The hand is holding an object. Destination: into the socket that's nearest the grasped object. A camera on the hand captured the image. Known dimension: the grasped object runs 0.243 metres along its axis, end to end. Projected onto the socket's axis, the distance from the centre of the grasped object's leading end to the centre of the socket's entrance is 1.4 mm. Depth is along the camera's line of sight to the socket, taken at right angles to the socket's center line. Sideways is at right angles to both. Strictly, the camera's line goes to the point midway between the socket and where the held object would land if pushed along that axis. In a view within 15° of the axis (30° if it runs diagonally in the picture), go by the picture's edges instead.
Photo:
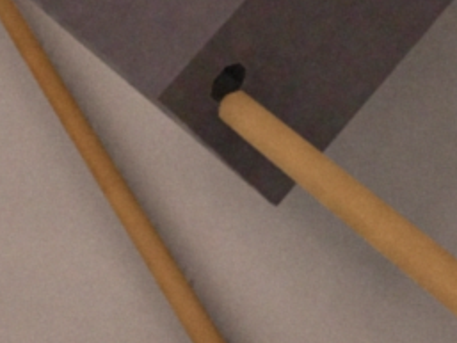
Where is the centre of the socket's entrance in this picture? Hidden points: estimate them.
(228, 82)
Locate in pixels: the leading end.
(227, 101)
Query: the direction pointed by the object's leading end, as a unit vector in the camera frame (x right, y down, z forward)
[-0.72, -0.51, 0.47]
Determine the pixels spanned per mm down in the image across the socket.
7.6
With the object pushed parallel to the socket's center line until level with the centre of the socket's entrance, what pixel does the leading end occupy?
(220, 96)
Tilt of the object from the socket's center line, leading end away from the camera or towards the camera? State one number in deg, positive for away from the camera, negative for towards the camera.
-1
